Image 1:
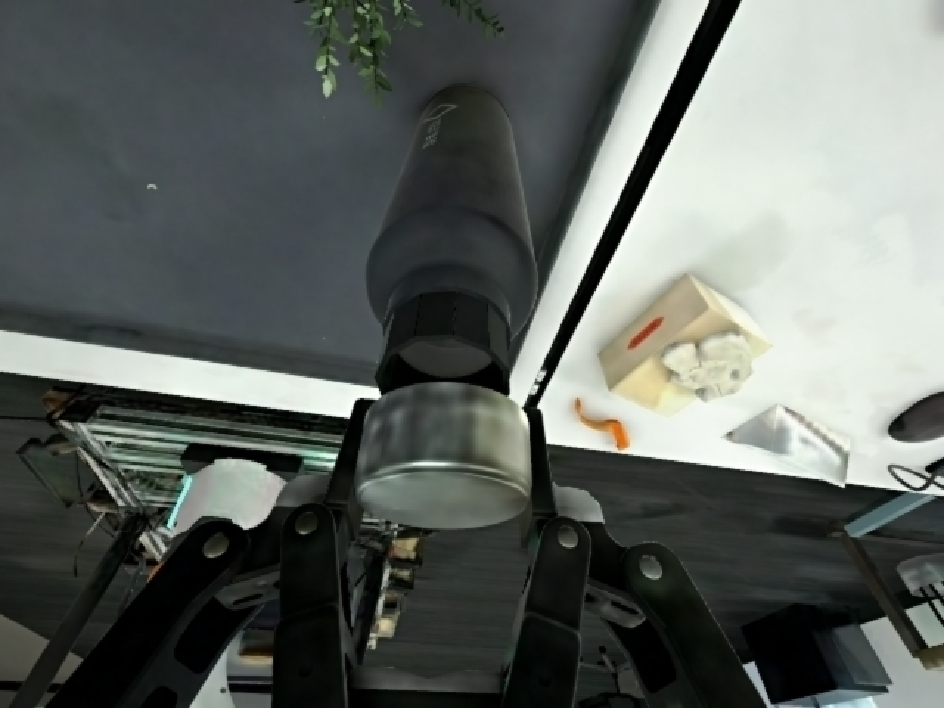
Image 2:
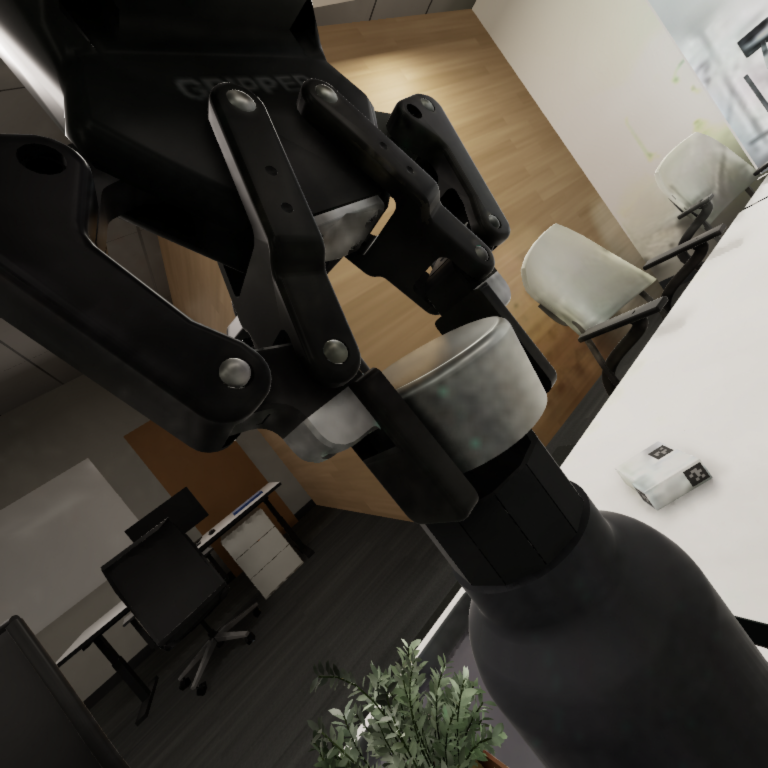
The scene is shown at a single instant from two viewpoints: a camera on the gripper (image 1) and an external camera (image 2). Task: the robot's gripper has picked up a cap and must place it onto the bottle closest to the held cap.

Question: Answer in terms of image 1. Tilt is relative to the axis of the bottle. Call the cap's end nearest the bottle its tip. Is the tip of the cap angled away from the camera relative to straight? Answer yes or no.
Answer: no
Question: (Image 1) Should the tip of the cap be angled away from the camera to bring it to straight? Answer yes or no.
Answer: yes
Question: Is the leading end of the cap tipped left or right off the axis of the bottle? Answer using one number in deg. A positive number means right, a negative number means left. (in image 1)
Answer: -1
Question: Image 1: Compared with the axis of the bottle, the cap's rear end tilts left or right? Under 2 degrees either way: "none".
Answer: none
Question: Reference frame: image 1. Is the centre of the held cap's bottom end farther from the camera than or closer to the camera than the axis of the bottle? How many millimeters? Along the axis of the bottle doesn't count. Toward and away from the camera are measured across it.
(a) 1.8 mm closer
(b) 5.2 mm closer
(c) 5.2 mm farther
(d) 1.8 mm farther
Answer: c
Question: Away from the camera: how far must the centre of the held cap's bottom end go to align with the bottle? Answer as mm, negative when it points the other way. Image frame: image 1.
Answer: -5.2
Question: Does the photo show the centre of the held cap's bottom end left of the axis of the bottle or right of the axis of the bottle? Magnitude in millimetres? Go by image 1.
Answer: Right, 2.3 mm
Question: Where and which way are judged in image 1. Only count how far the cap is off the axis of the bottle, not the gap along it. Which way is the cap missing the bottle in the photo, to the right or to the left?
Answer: It's missing it to the right.
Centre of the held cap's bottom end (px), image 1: (447, 426)
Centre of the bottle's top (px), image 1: (443, 385)
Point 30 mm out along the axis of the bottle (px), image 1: (436, 467)
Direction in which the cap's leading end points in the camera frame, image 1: [0.00, -0.79, 0.62]
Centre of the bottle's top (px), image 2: (470, 469)
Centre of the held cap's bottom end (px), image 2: (461, 429)
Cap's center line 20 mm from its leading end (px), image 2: (428, 370)
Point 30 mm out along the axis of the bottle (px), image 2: (411, 390)
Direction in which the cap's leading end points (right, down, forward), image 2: [0.51, 0.85, 0.16]
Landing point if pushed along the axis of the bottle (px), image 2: (486, 462)
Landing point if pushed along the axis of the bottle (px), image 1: (449, 396)
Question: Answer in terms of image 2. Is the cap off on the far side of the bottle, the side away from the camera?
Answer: No
